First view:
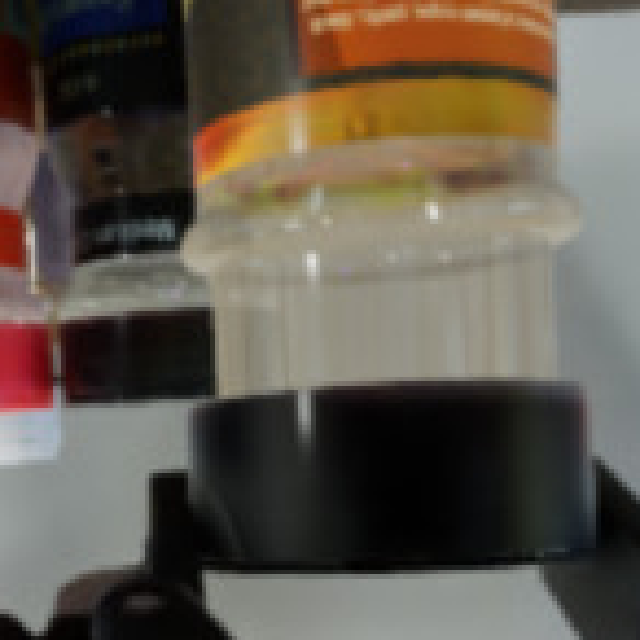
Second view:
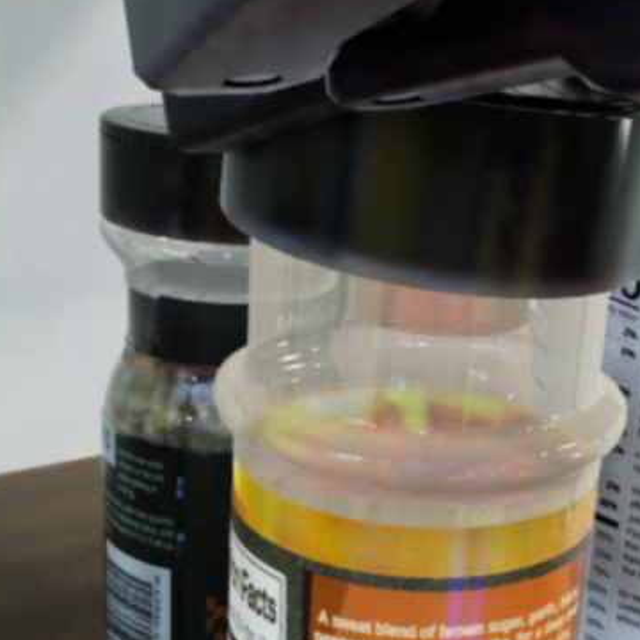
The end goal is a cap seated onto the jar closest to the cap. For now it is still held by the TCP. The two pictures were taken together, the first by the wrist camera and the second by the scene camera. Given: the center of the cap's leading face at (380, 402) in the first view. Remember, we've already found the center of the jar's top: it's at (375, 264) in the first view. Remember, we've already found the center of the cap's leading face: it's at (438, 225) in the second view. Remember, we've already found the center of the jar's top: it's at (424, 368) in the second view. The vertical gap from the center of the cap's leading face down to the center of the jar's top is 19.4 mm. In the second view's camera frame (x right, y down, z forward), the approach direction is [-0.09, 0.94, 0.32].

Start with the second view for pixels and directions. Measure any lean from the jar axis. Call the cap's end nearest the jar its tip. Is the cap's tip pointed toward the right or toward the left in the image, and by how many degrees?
Toward the left, 4.0°
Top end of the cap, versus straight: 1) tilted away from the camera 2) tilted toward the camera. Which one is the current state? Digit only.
2
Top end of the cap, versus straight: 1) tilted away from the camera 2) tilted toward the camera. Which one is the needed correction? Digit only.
1
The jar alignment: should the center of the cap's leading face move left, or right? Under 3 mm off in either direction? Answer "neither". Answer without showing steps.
neither
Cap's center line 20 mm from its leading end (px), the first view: (386, 544)
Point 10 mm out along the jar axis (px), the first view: (379, 336)
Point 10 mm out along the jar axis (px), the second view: (430, 296)
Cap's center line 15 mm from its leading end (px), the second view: (455, 109)
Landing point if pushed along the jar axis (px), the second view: (428, 368)
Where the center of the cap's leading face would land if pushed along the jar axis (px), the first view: (373, 264)
